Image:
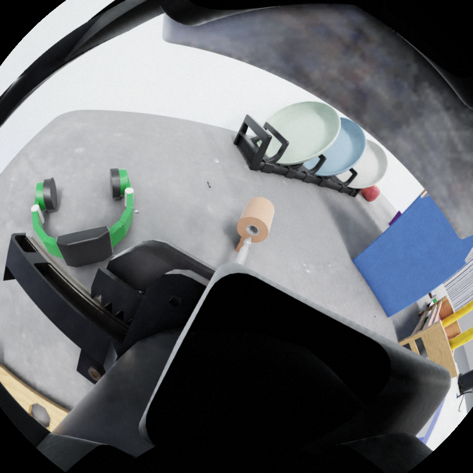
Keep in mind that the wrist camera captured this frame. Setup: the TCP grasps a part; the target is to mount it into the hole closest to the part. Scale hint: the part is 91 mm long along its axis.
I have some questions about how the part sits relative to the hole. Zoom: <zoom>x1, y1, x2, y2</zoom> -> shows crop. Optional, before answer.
<zoom>190, 190, 290, 290</zoom>
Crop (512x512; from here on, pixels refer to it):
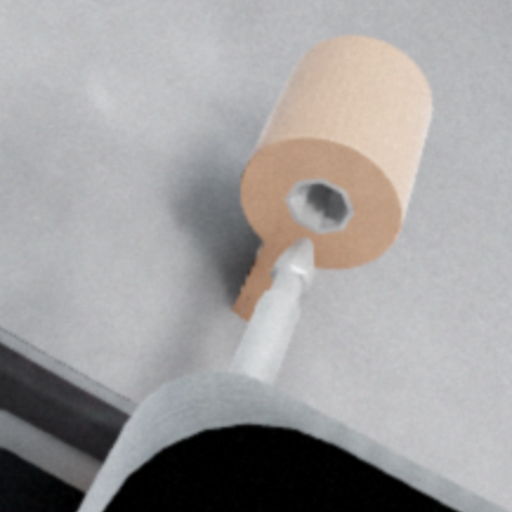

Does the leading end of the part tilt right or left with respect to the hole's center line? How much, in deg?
0 degrees

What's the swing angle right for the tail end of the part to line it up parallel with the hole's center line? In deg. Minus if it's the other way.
0

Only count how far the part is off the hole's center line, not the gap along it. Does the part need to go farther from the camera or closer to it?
Closer to the camera, by 2.5 mm.

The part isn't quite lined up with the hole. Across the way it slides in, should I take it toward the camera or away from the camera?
toward
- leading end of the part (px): (305, 242)
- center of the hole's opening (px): (319, 206)
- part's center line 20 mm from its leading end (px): (275, 315)
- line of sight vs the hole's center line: 40 degrees
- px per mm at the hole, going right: 5.3
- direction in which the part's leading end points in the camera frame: [0.30, -0.62, 0.72]
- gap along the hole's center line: 8.0 mm
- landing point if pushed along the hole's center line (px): (315, 215)
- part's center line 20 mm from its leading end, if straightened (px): (276, 315)
